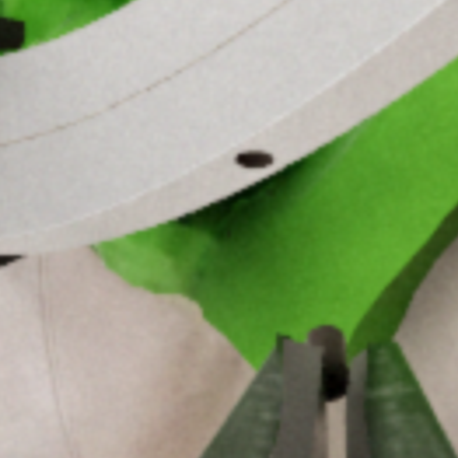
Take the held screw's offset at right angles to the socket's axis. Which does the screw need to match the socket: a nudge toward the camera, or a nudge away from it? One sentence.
It needs a nudge away from the camera.

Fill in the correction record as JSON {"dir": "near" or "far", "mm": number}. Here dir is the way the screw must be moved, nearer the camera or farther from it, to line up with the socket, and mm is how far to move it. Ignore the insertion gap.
{"dir": "far", "mm": 3.6}

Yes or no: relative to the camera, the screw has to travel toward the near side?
No

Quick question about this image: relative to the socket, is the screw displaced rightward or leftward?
It's displaced rightward.

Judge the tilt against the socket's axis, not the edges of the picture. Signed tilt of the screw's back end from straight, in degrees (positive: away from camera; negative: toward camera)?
-26°

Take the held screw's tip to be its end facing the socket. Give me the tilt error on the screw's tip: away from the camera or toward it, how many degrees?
Away from the camera, 26°
